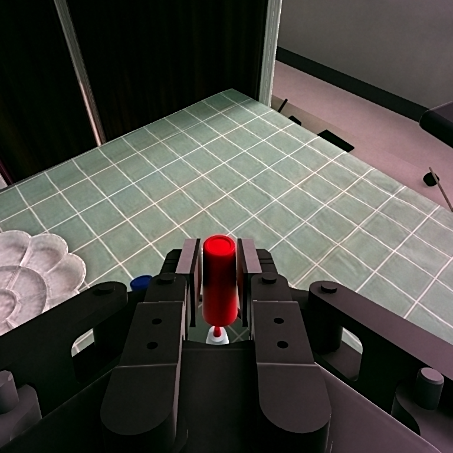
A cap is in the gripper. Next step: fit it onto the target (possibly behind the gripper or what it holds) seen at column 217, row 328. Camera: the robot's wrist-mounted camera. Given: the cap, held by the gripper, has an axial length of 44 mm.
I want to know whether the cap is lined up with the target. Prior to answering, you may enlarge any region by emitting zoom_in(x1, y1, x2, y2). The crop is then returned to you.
zoom_in(160, 260, 260, 360)
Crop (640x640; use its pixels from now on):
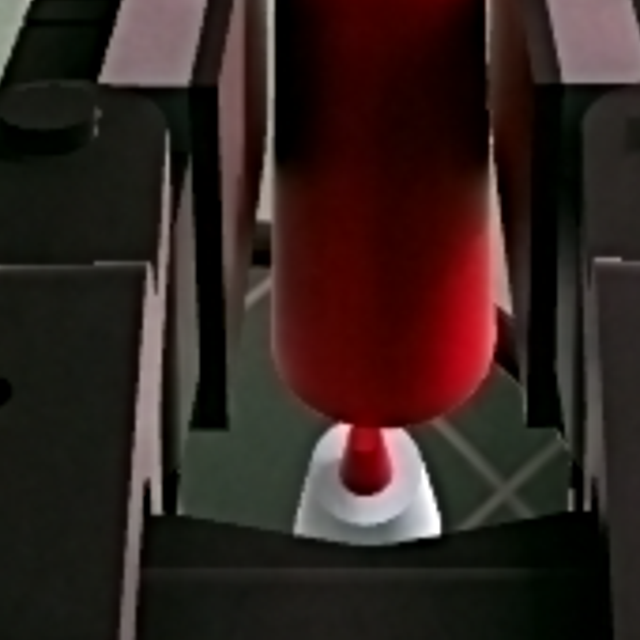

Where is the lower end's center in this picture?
[383, 335]

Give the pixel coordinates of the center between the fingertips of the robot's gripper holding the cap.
[378, 30]

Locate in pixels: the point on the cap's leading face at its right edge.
[495, 332]

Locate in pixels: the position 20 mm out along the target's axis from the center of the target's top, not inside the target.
[362, 329]

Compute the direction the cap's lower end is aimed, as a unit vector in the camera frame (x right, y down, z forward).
[-0.01, 0.78, 0.63]

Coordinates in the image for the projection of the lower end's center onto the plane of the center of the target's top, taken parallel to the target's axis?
[385, 481]

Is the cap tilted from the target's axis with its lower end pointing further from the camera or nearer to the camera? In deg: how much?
nearer, 11.0 deg

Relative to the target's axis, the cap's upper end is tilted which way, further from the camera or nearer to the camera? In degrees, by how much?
further, 11.0 deg

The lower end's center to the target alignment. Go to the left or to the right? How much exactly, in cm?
left, 0.16 cm

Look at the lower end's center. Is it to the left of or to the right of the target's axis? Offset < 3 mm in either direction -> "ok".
ok

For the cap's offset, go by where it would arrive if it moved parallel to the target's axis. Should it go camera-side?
No.

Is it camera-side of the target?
Yes.
